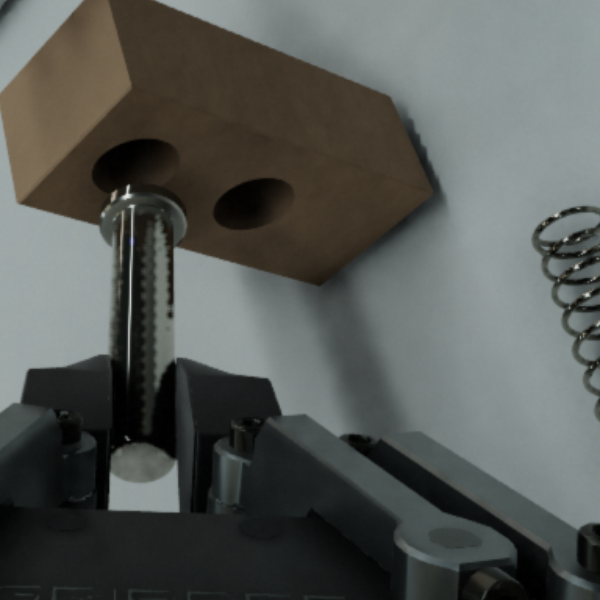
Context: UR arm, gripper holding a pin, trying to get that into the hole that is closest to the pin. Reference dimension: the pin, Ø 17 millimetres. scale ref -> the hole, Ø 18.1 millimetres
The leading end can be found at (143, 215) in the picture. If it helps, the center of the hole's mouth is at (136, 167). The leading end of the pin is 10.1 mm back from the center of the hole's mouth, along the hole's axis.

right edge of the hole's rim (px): (179, 156)
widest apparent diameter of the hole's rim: 90 px
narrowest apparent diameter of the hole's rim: 54 px
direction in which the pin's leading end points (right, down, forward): [0.00, -0.55, 0.84]
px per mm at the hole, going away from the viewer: 3.0
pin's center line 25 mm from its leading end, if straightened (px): (171, 325)
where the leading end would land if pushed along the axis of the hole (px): (132, 174)
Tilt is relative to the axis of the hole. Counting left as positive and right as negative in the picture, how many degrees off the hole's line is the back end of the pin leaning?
10°
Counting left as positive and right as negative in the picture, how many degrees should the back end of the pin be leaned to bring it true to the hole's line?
-10°
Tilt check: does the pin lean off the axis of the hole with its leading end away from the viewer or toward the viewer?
away
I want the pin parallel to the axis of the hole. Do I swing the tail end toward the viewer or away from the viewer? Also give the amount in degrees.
15° away
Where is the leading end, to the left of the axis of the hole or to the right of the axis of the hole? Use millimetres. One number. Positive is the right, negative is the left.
-1
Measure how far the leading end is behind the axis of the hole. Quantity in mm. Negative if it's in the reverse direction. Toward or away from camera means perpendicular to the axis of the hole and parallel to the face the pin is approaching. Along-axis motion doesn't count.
2
